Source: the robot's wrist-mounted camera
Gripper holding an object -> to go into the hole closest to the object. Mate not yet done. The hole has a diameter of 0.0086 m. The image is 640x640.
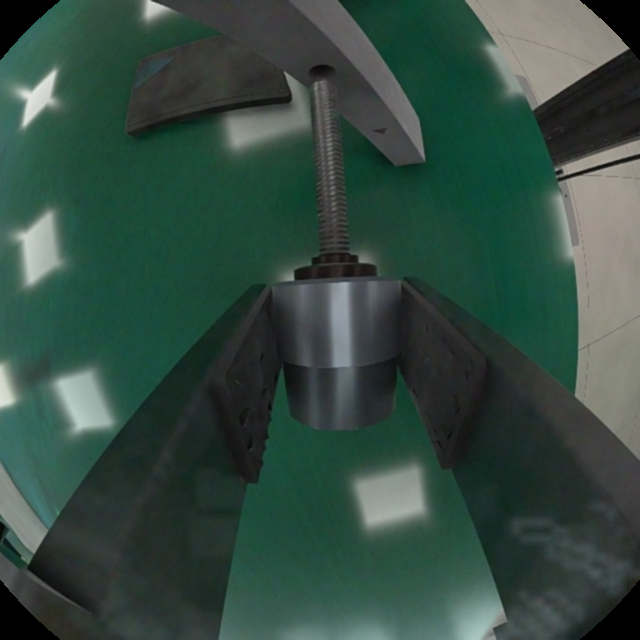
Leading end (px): (322, 88)
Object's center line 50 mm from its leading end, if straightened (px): (332, 248)
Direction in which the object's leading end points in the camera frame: [-0.06, -0.99, -0.12]

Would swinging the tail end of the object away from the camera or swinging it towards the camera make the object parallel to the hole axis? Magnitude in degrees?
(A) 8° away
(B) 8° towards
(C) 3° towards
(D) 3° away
D

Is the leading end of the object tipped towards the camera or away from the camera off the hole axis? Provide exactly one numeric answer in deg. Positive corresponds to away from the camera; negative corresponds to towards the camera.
3
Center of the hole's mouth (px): (322, 72)
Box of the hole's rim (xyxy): [308, 64, 336, 80]
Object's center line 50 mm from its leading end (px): (334, 247)
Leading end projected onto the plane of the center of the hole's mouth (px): (321, 66)
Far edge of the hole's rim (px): (322, 80)

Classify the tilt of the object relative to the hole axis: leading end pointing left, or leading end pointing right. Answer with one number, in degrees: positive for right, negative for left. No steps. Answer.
-1

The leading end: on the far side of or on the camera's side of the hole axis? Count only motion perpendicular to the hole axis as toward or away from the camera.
Camera's side

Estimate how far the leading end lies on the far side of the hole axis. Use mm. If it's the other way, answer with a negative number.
-3.3
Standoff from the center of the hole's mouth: 9.6 mm
